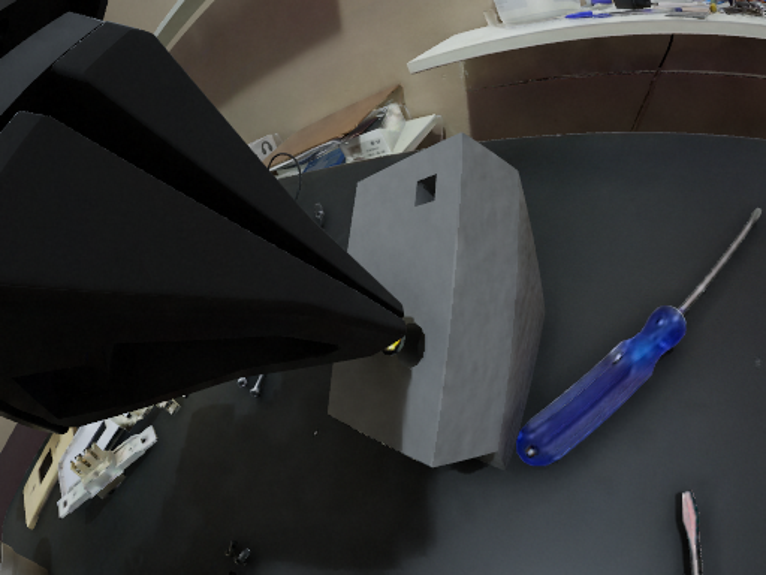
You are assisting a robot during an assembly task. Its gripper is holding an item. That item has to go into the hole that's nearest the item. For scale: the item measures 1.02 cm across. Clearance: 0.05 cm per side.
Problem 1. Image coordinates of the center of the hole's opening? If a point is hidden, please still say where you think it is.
x=409, y=345
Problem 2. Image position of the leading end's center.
x=395, y=335
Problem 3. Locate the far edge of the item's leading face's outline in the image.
x=384, y=334
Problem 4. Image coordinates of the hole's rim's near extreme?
x=425, y=347
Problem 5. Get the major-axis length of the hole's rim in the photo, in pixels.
45 px
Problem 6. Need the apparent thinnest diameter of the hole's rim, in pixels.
30 px
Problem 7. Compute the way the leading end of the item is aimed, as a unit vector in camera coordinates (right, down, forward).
[0.81, 0.16, 0.56]
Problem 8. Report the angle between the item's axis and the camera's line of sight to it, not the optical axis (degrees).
53 degrees
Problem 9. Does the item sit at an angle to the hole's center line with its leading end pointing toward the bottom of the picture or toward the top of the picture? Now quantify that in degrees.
up, 1 degree
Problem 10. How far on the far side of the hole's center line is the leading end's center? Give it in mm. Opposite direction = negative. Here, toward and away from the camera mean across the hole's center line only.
3
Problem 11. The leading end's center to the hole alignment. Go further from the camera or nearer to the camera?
nearer
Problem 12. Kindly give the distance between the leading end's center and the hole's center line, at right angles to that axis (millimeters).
4 mm
